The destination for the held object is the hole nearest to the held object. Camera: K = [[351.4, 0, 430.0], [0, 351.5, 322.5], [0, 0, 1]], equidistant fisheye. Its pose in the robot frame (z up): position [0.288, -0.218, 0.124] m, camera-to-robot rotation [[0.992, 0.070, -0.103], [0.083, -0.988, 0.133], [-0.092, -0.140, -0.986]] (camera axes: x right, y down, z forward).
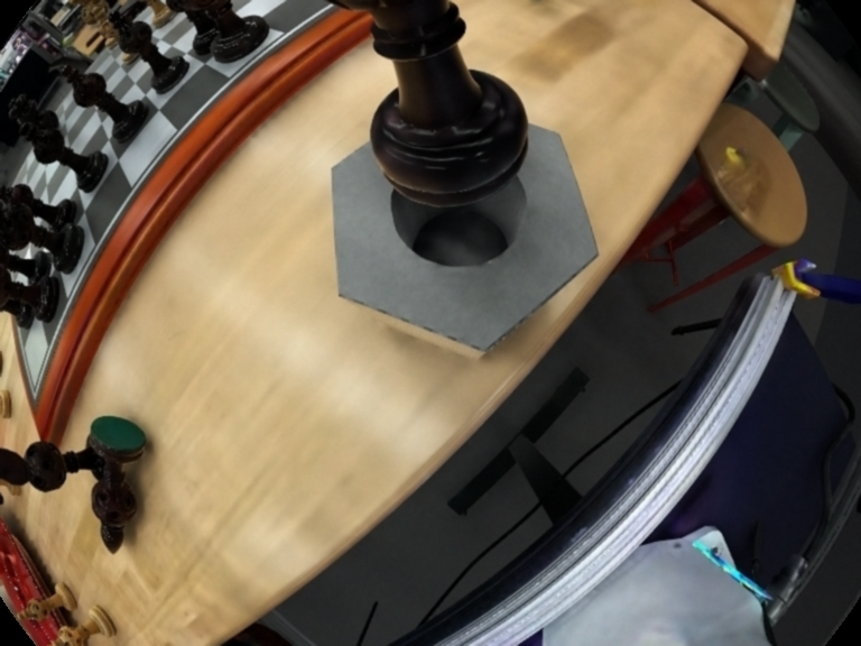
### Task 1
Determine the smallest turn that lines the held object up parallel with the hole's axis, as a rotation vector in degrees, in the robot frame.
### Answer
[3, 7, 0]
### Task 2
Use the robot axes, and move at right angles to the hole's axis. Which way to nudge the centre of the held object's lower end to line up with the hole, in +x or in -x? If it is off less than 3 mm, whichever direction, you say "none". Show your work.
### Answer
Move right ≈ 0.5 mm, along [1.00, 0.10, 0.00]
Move away from the camera ≈ -3.2 mm, along [-0.10, 1.00, 0.00]
x: 0.5 × 1.0 + -3.2 × -0.1 = 0.8 mm
Final answer: none
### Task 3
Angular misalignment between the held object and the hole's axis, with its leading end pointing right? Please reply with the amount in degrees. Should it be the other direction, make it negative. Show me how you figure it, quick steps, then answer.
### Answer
Leading end at x=453, y=147
30 mm back along its center line: x=413, y=13
If it were straight, that would be at x=443, y=15
The difference has a component of 29.7 px left
At about 8.05 px/mm, that's 29.7 / 8.05 = 3.7 mm
Its top leans asin(3.7 / 30) = 7° that way, so its leading end points right
Final answer: 7
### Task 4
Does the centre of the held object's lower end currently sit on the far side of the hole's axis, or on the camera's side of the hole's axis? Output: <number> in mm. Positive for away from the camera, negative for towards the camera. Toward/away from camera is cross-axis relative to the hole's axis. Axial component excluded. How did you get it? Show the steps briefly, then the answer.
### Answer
Leading end at x=453, y=147, hole at x=458, y=201
Gap along the axis ≈ 16.7 mm
Pushed straight in, it lands at x=455, y=189
Its miss has a component of 12.1 px away from the camera
Scale that way ≈ 3.73 px/mm
Offset = 12.1 / 3.73 = 3.2 mm
Final answer: 3.2
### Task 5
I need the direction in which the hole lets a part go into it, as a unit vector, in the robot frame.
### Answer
[0.00, 0.00, -1.00]
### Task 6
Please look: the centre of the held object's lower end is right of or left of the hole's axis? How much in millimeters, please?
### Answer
0.5 mm left
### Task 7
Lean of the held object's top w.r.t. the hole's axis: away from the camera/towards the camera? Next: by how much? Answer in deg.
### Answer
3° away
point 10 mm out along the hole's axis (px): x=457, y=179
